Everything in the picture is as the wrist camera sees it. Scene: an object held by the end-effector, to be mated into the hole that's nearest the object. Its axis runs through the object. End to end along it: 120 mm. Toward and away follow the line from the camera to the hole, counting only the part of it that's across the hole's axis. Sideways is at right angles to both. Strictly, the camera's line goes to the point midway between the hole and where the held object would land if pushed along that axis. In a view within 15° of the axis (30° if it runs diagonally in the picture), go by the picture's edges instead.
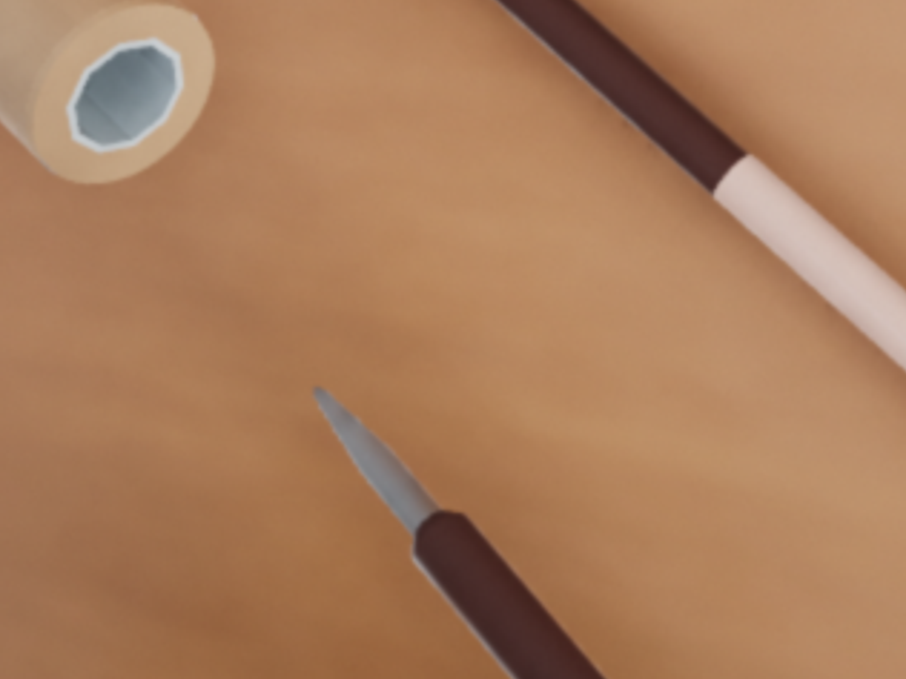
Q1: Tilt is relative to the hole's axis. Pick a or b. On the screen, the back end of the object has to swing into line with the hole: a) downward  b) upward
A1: b

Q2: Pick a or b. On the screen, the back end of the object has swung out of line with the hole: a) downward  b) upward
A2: a

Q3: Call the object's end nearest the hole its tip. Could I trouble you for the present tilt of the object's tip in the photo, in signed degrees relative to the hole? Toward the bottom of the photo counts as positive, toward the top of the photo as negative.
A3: -5°

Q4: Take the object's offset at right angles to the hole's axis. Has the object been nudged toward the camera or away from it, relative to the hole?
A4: Away from it

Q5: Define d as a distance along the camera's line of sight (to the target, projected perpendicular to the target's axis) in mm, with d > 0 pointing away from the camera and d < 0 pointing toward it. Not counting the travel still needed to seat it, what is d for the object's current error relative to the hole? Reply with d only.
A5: 6

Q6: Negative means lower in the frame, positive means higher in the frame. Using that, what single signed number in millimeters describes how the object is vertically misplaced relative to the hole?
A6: -5 mm

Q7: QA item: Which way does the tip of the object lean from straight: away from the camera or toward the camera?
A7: The tip leans 9° toward the camera.

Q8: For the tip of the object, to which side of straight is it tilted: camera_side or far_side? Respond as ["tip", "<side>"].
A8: ["tip", "camera_side"]

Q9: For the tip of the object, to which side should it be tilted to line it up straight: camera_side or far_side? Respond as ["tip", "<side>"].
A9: ["tip", "far_side"]
